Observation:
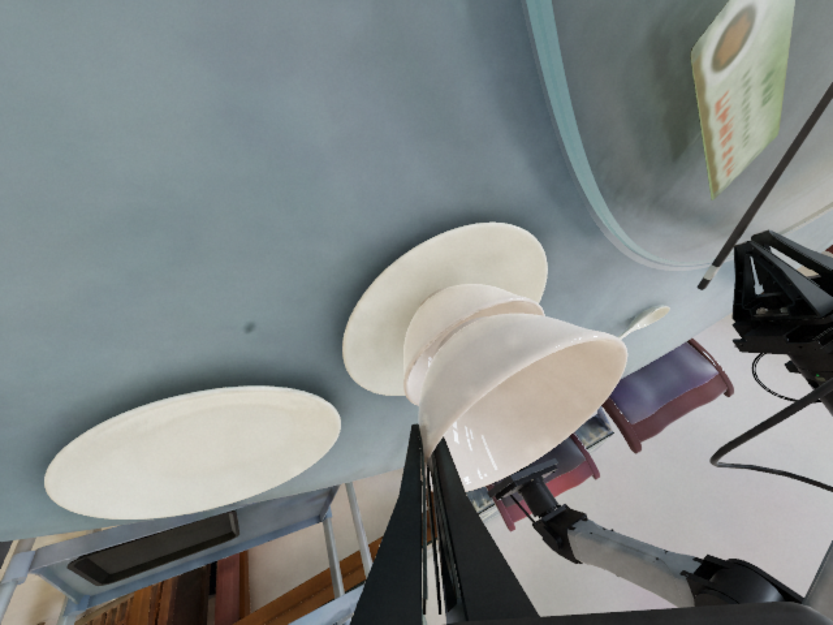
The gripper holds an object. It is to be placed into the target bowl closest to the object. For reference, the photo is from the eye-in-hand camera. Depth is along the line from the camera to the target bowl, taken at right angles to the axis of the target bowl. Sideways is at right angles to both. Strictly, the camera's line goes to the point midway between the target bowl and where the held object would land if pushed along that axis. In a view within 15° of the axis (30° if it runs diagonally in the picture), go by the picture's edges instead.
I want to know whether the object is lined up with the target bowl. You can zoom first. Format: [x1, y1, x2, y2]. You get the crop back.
[210, 140, 570, 500]
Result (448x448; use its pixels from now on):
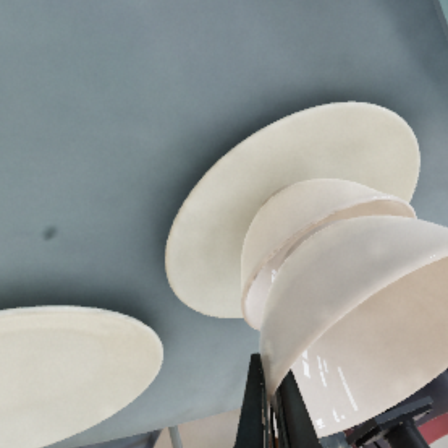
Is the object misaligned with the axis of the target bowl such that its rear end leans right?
yes
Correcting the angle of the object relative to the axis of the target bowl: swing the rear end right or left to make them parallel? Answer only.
left
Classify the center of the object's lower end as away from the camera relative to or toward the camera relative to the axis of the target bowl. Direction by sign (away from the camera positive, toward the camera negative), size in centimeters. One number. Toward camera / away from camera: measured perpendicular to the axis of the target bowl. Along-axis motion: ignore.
-2.92
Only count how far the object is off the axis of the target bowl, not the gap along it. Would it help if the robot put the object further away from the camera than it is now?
Yes
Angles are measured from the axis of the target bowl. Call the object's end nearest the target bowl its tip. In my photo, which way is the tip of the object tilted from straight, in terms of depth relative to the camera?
Away from the camera
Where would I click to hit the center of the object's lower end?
(323, 260)
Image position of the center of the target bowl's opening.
(333, 274)
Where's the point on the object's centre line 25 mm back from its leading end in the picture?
(352, 298)
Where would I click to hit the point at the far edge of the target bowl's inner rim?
(353, 303)
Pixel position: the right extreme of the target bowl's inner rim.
(412, 220)
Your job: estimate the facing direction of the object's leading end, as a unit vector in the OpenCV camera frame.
[-0.38, -0.57, 0.73]
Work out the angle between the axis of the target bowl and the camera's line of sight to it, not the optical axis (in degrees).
64
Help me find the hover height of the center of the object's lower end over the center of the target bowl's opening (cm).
0.50
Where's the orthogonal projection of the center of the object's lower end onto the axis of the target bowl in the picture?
(337, 281)
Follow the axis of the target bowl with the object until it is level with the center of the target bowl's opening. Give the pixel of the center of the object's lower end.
(318, 253)
